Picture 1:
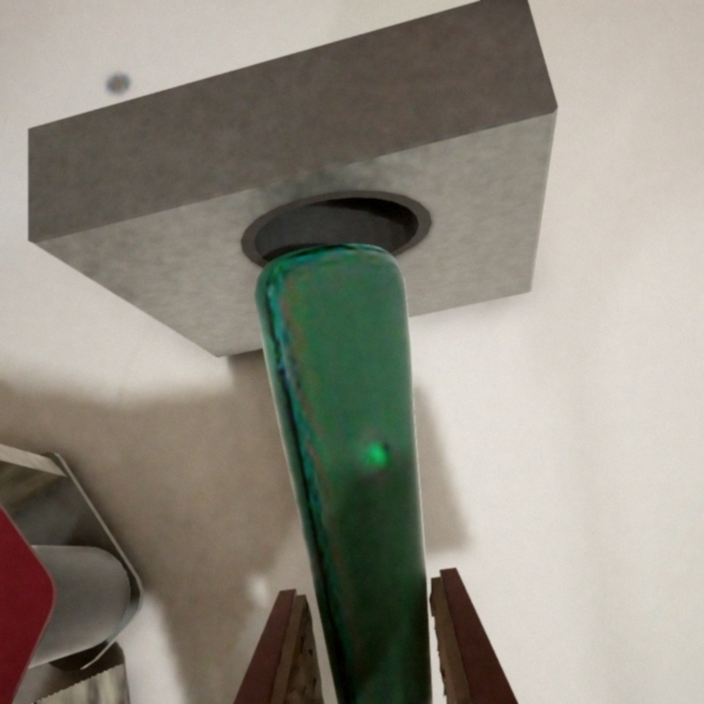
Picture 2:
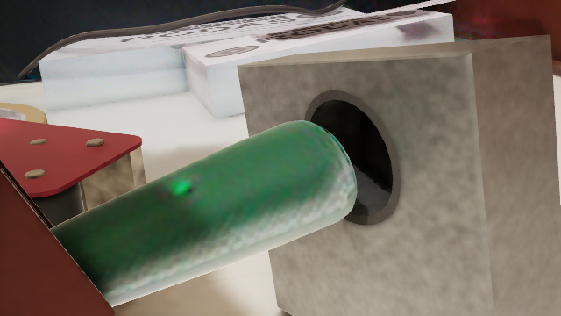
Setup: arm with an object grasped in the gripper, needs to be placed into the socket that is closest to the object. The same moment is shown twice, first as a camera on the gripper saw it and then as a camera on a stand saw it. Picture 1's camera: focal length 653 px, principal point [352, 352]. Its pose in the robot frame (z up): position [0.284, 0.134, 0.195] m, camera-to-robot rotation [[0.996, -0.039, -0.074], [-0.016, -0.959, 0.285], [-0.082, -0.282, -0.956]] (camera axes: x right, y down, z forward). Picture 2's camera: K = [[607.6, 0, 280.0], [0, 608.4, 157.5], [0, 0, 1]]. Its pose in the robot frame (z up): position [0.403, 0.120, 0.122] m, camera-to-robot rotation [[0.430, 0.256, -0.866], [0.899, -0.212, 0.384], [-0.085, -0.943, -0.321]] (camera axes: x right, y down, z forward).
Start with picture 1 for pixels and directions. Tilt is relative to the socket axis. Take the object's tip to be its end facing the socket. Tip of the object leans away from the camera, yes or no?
No
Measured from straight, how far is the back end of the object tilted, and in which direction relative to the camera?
5°, away from the camera
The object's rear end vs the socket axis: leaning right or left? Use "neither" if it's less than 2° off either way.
neither
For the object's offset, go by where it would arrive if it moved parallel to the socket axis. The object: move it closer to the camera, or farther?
Closer
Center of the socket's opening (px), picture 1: [337, 237]
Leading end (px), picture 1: [326, 263]
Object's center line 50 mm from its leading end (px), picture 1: [359, 499]
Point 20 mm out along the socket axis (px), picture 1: [350, 324]
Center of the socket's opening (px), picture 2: [346, 158]
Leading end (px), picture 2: [326, 166]
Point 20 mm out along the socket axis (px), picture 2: [284, 178]
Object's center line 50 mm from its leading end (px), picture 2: [153, 238]
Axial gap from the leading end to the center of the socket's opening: 4.7 mm
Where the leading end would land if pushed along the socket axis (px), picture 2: [339, 162]
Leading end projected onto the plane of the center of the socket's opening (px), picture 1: [323, 243]
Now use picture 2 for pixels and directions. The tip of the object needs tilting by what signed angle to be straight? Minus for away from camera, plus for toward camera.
-3°
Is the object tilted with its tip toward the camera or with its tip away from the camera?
It's tilted 3° with its tip toward the camera.
